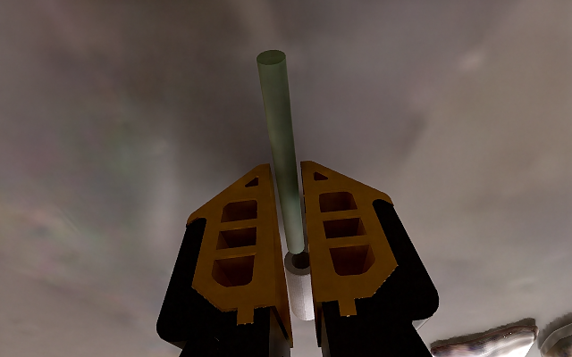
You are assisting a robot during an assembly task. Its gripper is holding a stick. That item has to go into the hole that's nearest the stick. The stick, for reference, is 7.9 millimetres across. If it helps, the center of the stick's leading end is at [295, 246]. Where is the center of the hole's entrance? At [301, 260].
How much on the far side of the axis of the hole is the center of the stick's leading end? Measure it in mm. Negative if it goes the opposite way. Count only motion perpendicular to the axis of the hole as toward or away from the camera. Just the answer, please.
-1.8
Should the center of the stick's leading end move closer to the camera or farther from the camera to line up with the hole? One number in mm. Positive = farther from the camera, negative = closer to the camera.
1.8
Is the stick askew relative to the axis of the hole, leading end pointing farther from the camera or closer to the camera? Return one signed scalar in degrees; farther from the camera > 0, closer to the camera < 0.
6
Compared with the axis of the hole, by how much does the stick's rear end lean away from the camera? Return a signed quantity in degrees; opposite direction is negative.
-6
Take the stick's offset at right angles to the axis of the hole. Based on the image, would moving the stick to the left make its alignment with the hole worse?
Yes
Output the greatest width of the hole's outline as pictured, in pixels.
21 px
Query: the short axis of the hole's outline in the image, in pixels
18 px
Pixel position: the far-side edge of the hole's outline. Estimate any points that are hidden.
[300, 251]
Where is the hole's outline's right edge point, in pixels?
[312, 258]
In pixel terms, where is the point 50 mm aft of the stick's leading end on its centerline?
[286, 173]
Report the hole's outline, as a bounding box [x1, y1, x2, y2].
[291, 251, 312, 269]
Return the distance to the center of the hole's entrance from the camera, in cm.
18.5 cm
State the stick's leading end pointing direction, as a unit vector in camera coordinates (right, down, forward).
[0.09, 0.67, 0.74]
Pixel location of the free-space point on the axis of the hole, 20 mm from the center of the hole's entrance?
[298, 234]
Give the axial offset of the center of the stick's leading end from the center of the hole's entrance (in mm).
13.5 mm
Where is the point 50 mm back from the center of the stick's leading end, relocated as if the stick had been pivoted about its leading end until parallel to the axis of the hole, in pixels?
[285, 164]
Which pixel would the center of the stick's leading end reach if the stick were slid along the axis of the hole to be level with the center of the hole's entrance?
[297, 263]
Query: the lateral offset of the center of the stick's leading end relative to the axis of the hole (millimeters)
2.7 mm
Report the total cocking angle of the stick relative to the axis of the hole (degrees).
6°
